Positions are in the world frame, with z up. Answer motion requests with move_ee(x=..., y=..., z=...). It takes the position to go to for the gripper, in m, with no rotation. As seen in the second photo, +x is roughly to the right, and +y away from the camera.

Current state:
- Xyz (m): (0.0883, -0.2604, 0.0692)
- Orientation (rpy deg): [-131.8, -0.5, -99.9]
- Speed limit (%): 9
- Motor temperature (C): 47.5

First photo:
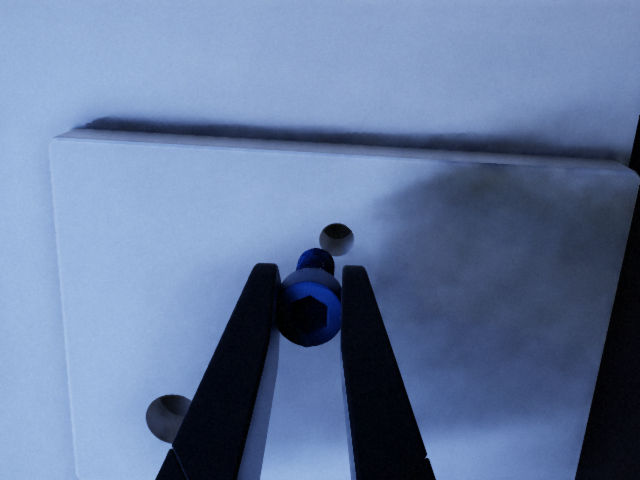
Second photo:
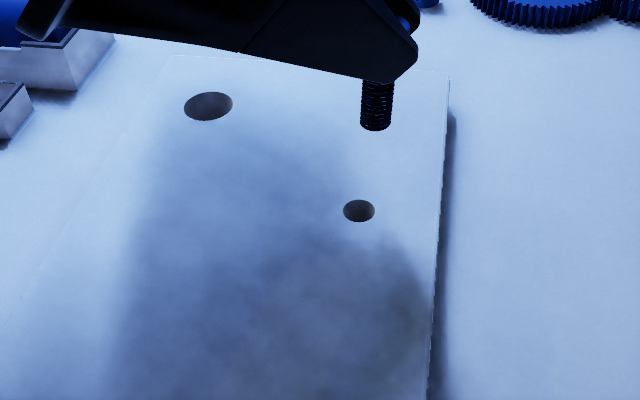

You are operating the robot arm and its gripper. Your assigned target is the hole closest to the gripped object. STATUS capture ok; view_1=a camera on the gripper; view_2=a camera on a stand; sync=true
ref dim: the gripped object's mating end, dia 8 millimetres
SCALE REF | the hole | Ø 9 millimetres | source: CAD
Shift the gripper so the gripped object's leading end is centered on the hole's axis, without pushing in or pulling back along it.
move_ee(x=0.0838, y=-0.2640, z=0.0692)

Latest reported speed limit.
9%

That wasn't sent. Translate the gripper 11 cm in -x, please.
move_ee(x=-0.0217, y=-0.2604, z=0.0692)
